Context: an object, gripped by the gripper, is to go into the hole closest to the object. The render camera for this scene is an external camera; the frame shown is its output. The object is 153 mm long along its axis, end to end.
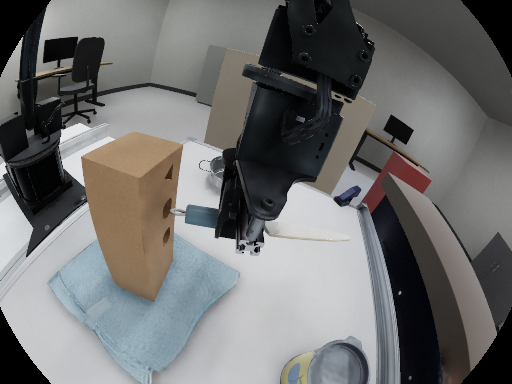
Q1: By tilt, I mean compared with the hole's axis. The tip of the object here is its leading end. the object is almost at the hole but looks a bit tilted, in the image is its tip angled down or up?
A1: its tip is angled down.

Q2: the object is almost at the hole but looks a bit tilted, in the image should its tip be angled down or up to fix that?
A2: its tip should be angled up.

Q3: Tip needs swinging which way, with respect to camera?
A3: Away from the camera.

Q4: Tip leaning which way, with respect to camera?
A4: Toward the camera.

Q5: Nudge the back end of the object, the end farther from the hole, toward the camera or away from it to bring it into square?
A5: Toward the camera
